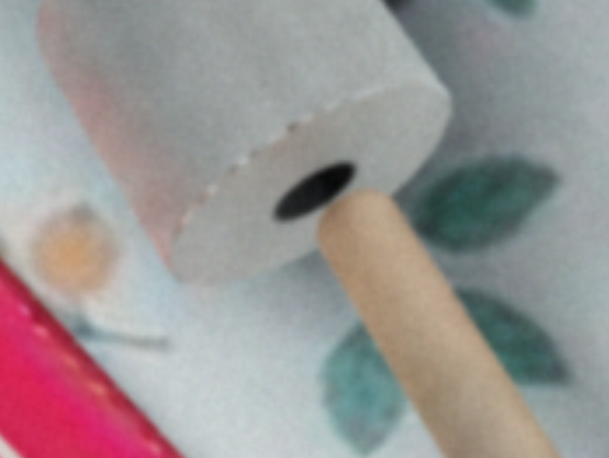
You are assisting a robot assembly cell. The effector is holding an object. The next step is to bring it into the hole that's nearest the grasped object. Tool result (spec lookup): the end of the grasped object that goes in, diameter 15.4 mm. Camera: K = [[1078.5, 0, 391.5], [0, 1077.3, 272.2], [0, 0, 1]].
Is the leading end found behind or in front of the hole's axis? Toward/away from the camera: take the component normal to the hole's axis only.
In front
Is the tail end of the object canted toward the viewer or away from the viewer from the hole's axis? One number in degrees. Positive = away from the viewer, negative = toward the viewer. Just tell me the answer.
-14
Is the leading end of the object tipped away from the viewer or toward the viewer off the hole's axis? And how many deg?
14° away
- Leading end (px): (345, 207)
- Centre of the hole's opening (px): (315, 192)
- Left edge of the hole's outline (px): (277, 217)
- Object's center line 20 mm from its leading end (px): (398, 292)
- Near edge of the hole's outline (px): (306, 178)
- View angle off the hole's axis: 70°
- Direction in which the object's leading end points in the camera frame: [-0.47, -0.74, 0.48]
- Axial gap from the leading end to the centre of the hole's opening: 7.9 mm
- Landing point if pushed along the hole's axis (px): (322, 172)
